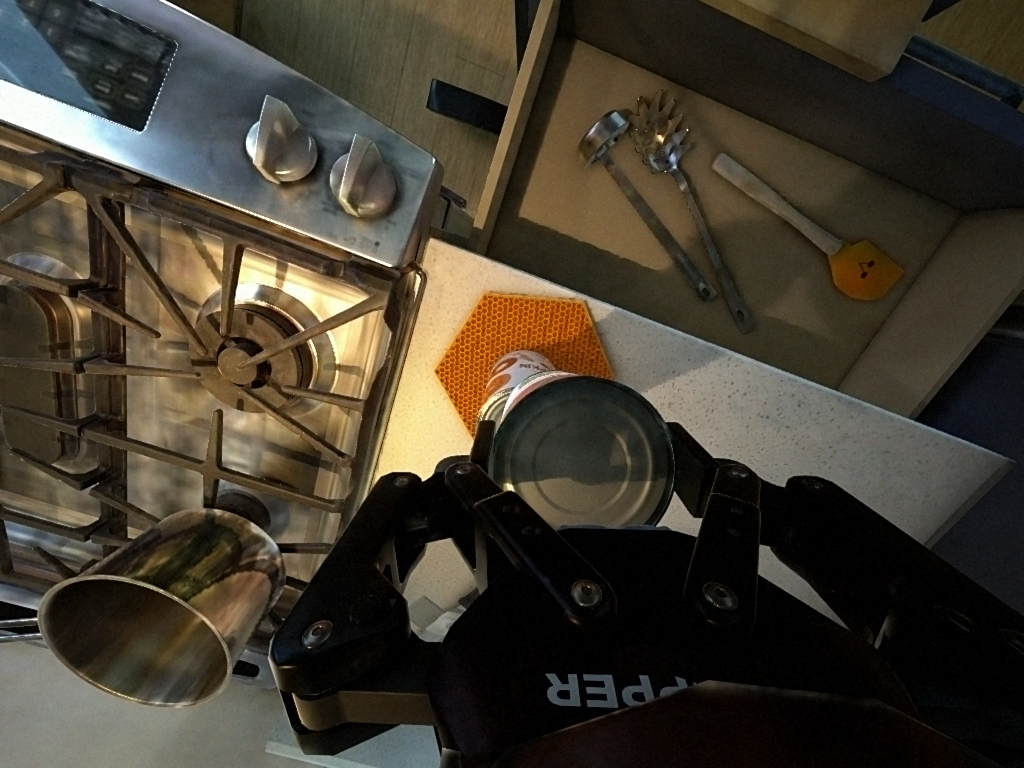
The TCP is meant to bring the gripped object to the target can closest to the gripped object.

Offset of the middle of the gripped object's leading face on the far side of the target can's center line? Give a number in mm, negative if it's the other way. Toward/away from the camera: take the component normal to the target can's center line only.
-12.8
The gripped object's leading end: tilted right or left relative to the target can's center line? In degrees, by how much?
2.5 degrees left
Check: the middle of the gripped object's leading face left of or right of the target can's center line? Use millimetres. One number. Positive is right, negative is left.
+23.1
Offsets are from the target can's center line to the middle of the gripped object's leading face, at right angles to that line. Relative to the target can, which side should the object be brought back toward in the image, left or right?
Left
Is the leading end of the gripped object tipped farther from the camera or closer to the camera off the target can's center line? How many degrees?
15.9 degrees farther
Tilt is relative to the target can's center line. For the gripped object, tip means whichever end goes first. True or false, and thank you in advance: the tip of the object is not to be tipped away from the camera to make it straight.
True
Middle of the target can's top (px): (523, 432)
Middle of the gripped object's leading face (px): (554, 422)
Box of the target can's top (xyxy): [474, 387, 572, 474]
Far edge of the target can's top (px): (527, 474)
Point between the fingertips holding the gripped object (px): (573, 433)
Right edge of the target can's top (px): (572, 429)
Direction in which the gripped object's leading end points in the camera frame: [0.01, -0.06, 1.00]
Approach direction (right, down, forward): [0.03, -0.34, 0.94]
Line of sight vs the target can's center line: 27.3 degrees
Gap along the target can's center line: 12.9 mm
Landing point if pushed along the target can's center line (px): (552, 415)
